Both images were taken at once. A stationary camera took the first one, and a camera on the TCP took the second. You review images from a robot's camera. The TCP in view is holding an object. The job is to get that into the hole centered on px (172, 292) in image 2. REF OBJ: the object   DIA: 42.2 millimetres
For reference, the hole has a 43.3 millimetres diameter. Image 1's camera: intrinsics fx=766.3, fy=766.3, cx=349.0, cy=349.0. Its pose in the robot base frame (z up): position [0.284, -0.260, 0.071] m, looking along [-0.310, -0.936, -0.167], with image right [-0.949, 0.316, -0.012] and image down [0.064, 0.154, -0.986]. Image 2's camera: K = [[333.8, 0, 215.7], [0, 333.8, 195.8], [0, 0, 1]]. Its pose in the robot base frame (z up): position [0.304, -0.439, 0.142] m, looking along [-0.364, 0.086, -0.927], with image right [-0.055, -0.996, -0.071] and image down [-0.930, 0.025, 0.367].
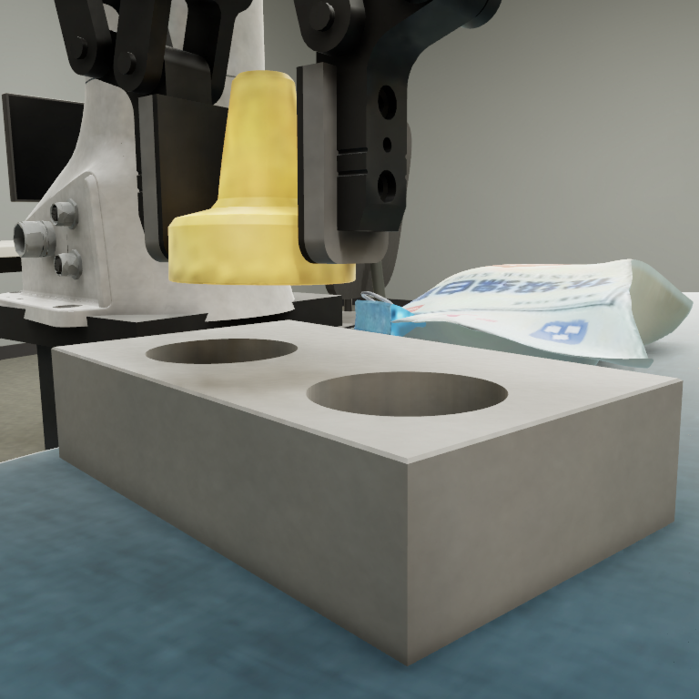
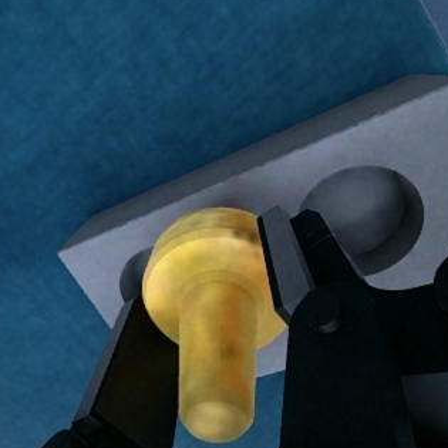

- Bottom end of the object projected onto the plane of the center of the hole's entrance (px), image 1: (266, 380)
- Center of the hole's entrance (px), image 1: (406, 391)
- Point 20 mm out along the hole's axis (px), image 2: (161, 329)
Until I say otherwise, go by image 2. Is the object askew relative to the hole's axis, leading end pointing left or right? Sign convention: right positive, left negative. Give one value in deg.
-1
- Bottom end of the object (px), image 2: (221, 269)
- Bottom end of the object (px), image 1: (263, 282)
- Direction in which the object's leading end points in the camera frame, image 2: [0.05, -0.37, 0.93]
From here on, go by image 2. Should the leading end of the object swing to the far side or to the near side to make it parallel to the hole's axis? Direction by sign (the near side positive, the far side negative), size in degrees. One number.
0
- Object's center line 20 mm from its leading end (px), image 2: (217, 315)
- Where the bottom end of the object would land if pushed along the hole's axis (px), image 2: (224, 233)
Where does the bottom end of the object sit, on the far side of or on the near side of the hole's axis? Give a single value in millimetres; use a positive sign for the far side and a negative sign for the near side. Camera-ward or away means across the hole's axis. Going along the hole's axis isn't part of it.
-30.7
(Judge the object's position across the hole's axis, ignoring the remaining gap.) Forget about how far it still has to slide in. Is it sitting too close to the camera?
Yes
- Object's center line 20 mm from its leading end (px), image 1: (260, 192)
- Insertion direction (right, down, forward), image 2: [0.07, -0.37, 0.93]
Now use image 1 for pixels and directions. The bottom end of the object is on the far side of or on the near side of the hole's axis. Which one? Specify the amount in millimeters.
Far side, 13.3 mm
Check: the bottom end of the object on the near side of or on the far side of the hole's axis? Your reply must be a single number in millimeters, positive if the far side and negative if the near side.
+13.3
